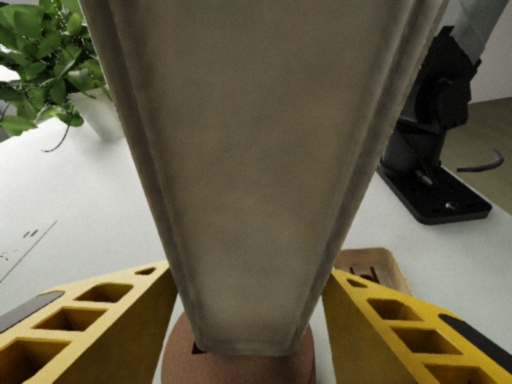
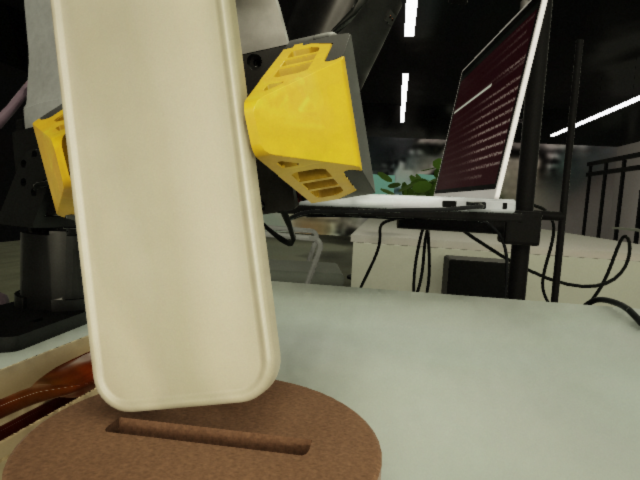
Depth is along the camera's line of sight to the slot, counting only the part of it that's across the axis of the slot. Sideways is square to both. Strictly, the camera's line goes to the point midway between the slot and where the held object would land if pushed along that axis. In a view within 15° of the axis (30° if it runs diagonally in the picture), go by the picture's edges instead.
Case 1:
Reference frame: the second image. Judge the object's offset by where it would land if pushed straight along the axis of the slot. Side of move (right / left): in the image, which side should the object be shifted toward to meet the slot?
Right

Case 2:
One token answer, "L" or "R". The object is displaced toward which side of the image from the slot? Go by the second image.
L

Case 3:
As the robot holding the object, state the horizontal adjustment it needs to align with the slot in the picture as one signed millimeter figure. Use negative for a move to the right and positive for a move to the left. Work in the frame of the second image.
-5 mm

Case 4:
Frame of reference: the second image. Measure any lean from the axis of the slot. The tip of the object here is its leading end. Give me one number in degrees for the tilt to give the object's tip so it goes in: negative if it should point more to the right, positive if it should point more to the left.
+9°

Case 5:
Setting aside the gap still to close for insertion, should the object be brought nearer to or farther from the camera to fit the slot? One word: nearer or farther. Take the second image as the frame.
nearer

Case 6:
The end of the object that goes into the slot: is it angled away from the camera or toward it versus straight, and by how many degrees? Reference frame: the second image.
Toward the camera, 9°

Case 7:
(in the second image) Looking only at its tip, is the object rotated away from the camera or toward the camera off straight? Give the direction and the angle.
Toward the camera, 9°
